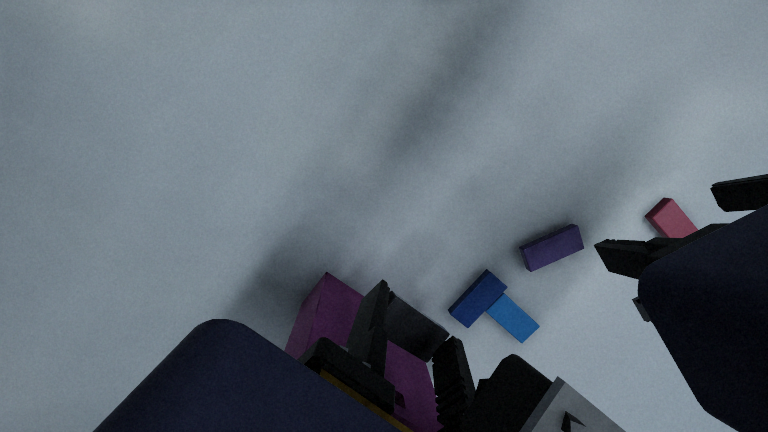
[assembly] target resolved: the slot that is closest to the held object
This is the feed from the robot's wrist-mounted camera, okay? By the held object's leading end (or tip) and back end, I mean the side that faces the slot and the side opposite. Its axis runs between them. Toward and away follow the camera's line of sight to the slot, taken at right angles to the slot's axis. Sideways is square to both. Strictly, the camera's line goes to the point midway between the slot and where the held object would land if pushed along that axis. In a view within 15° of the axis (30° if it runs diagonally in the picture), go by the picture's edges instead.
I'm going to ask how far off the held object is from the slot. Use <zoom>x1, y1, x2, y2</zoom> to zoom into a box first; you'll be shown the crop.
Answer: <zoom>290, 262, 460, 432</zoom>
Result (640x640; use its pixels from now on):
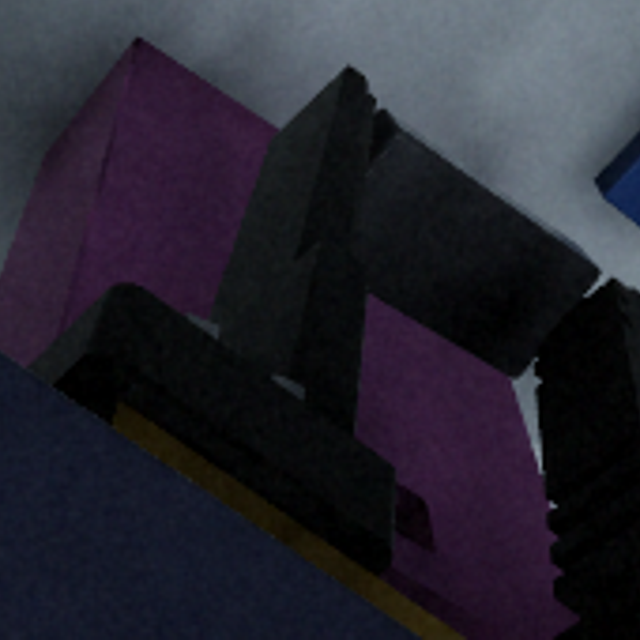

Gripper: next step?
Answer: Swing the held object's back end 9° toward the viewer, pivoting on its leading end. Turn it 13° clockwise, as seen from its back end. Move the held object 15.1 mm toward the viewer. Then guide it straight in.

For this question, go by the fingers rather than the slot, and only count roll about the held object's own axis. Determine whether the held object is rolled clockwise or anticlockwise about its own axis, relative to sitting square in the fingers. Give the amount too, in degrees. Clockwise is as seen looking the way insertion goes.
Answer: 15° anticlockwise

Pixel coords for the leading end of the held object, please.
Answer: (405, 307)

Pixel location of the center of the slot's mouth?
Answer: (290, 443)

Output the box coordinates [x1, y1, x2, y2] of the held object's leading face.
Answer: [282, 222, 518, 385]

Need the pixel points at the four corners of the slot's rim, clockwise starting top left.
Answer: (143, 330), (426, 500), (437, 556), (136, 379)

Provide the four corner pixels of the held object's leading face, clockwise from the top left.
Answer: (282, 222), (495, 351), (518, 385), (298, 254)

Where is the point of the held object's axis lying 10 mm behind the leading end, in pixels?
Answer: (452, 248)

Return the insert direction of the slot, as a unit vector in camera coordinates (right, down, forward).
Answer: [-0.61, 0.78, 0.12]

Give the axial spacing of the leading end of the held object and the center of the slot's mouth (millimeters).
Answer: 16.2

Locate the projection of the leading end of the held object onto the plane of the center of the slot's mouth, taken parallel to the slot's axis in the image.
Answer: (331, 394)
